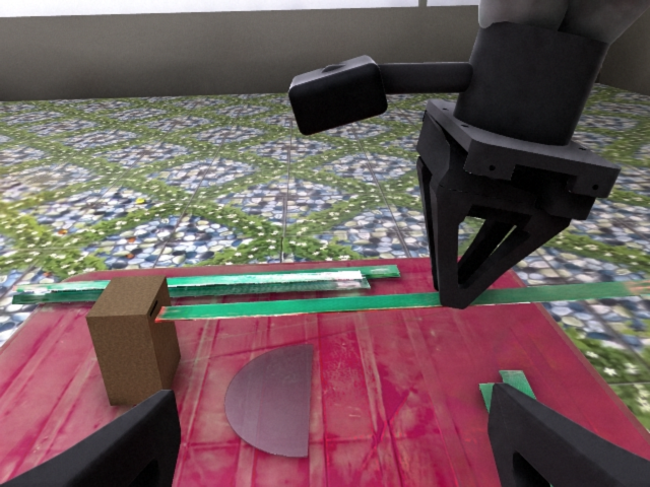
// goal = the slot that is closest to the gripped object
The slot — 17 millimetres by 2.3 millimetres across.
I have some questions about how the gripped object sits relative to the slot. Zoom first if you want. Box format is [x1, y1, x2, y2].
[130, 250, 250, 370]
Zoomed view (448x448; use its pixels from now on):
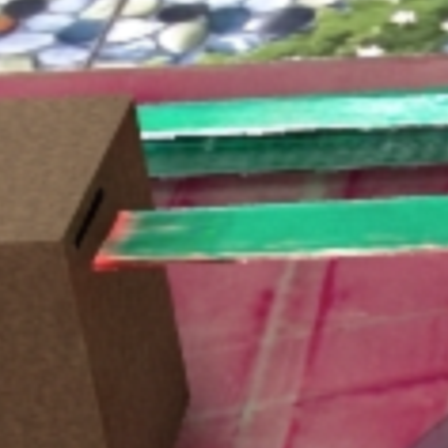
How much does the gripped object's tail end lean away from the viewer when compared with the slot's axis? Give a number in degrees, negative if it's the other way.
-4
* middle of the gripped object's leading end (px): (106, 240)
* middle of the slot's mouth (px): (89, 216)
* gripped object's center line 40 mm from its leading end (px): (353, 226)
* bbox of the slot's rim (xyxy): [74, 187, 104, 247]
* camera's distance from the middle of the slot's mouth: 31.6 cm
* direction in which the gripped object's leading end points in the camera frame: [-1.00, 0.06, 0.03]
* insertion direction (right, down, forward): [-1.00, 0.04, -0.03]
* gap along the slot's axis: 2.5 mm
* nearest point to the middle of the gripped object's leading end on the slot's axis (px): (105, 216)
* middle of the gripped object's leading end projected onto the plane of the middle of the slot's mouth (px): (90, 240)
